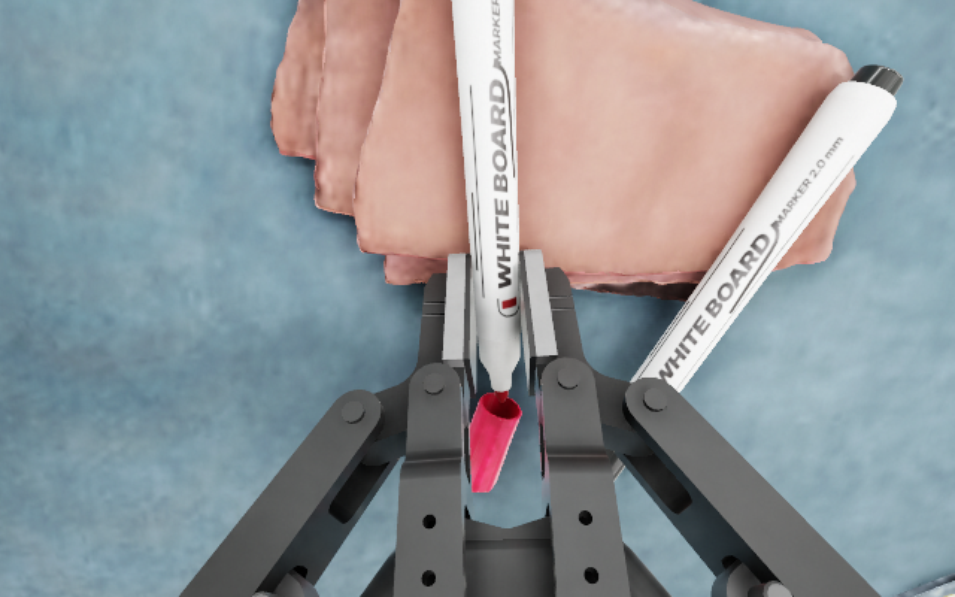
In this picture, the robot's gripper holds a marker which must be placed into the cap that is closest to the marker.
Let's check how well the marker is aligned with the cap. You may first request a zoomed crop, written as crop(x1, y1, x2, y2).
crop(430, 280, 580, 430)
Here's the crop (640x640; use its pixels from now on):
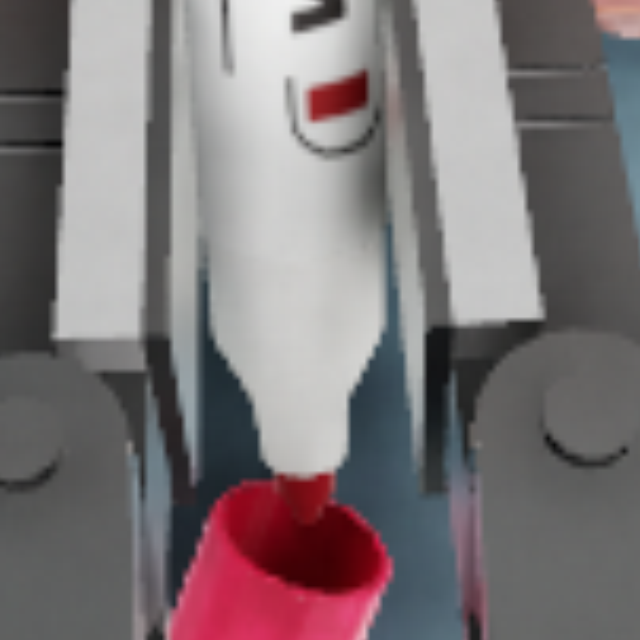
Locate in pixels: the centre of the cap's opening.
(302, 537)
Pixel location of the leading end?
(307, 518)
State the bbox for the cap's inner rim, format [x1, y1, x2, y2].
[223, 486, 380, 593]
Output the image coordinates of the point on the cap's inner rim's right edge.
(380, 570)
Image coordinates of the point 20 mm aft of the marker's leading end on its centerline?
(296, 291)
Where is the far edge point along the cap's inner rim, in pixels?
(318, 496)
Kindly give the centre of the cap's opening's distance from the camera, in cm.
15.9 cm
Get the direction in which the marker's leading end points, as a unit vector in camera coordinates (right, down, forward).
[0.06, 0.92, 0.38]
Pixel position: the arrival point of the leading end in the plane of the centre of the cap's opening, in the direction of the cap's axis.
(300, 535)
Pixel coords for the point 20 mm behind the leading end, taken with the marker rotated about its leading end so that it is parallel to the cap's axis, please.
(390, 300)
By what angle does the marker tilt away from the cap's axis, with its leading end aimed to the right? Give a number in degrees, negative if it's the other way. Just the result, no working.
20
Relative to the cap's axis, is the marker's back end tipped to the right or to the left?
Left
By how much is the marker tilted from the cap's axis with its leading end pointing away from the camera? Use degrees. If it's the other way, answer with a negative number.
6
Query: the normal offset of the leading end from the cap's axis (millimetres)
0
